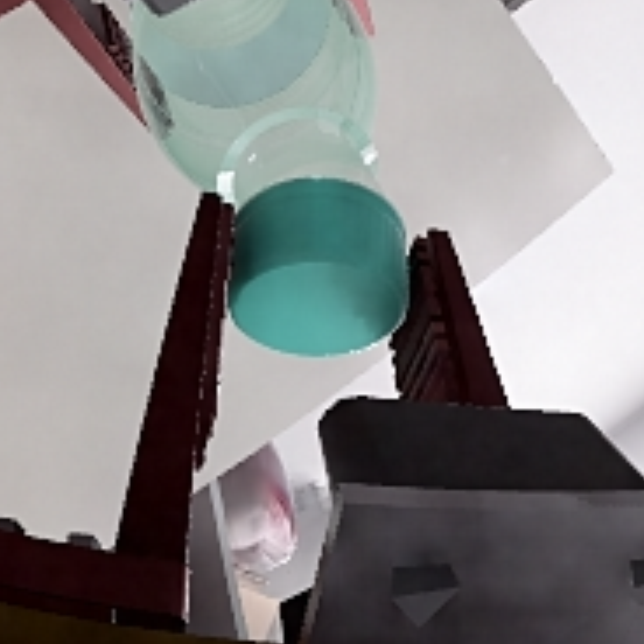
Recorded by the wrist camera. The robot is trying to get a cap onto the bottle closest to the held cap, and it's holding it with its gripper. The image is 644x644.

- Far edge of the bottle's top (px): (324, 242)
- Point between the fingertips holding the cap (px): (315, 260)
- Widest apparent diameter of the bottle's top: 163 px
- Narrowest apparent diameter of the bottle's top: 134 px
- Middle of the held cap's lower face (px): (317, 238)
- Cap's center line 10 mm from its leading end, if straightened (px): (330, 271)
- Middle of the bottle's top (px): (300, 183)

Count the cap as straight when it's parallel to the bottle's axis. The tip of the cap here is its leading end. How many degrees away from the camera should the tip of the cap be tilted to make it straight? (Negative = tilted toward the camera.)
8°

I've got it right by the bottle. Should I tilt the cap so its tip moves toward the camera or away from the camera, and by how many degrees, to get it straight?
Tip away from the camera, 8°
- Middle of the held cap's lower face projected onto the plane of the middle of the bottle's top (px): (299, 192)

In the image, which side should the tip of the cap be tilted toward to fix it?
Left
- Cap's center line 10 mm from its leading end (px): (317, 280)
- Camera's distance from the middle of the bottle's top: 15.6 cm
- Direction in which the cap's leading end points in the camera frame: [-0.03, -0.66, 0.75]
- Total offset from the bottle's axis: 2.4 mm
